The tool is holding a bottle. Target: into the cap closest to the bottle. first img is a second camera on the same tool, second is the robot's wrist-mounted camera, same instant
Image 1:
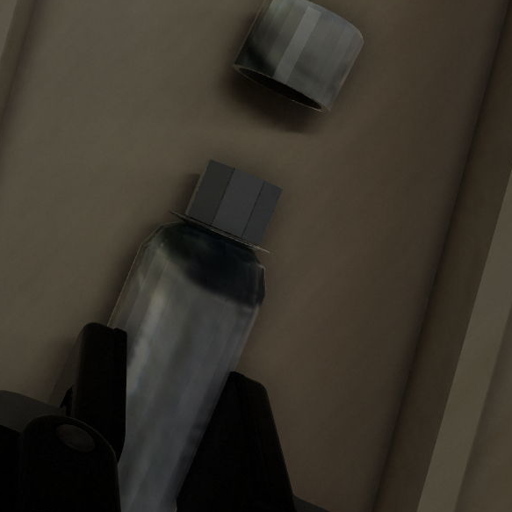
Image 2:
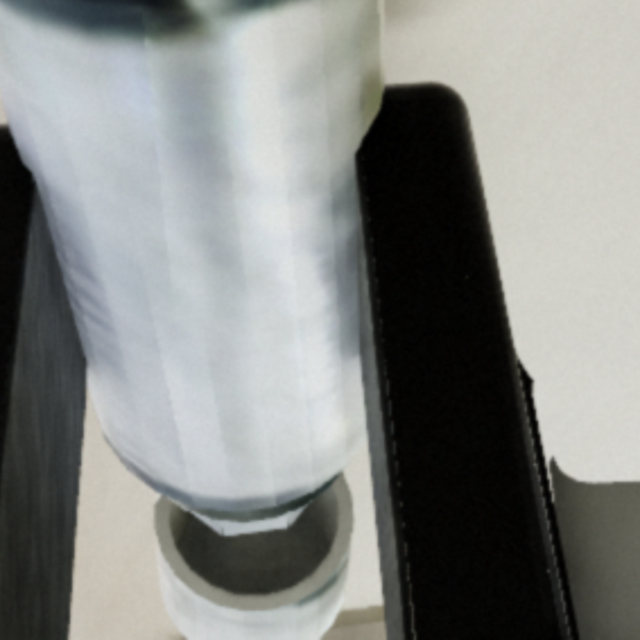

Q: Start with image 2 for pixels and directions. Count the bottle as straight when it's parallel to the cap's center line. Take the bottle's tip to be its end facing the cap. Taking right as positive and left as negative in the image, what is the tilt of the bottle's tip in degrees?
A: 4°
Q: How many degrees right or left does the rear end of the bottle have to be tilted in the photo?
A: 4° right.
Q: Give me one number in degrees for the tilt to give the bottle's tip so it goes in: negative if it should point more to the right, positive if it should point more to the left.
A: +4°
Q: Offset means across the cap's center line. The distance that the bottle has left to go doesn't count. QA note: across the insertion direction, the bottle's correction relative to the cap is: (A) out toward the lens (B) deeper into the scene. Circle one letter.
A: B
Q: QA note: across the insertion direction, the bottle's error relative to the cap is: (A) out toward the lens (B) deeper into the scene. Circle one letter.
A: A
